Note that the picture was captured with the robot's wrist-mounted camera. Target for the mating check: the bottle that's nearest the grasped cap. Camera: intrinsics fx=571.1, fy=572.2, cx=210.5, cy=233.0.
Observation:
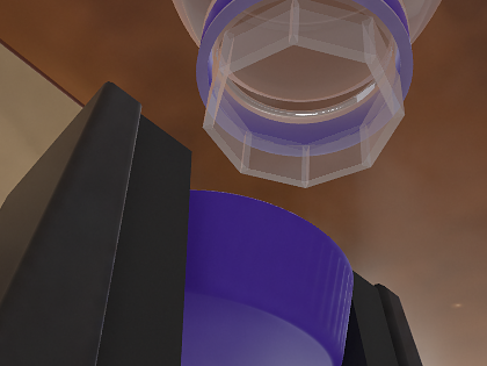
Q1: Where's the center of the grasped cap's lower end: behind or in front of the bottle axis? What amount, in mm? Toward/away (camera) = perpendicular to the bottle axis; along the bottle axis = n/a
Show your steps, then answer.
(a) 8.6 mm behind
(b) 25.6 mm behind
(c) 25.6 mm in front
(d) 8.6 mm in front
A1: Leading end at (225, 268), bottle at (299, 121)
Gap along the axis ≈ 19.4 mm
Pushed straight on, it lands at (238, 161)
Its miss has a component of 43.6 px away from the viewer
Scale that way ≈ 5.06 px/mm
Offset = 43.6 / 5.06 = 8.6 mm
Final answer: a
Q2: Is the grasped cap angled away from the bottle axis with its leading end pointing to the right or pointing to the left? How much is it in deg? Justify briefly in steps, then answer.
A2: Leading end at (225, 268)
10 mm back along its center line: (209, 338)
If it were straight, that would be at (216, 337)
The difference has a component of 7.3 px to the left
At about 8.25 px/mm, that's 7.3 / 8.25 = 0.9 mm
Its tail end leans asin(0.9 / 10) = 5° that way, so its leading end points to the right
Final answer: 5° right
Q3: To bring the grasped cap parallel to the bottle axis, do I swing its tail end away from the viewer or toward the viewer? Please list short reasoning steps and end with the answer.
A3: Leading end at (225, 268)
10 mm back along its center line: (209, 338)
If it were straight, that would be at (216, 337)
The difference has a component of 1.9 px away from the viewer
At about 3.76 px/mm, that's 1.9 / 3.76 = 0.5 mm
Its tail end leans asin(0.5 / 10) = 3° that way, so its leading end points toward the viewer
Final answer: toward
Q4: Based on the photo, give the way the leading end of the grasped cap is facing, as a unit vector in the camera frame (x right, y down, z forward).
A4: [0.20, -0.82, 0.54]
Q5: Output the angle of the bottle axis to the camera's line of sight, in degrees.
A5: 42
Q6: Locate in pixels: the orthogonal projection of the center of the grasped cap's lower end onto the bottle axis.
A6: (296, 233)
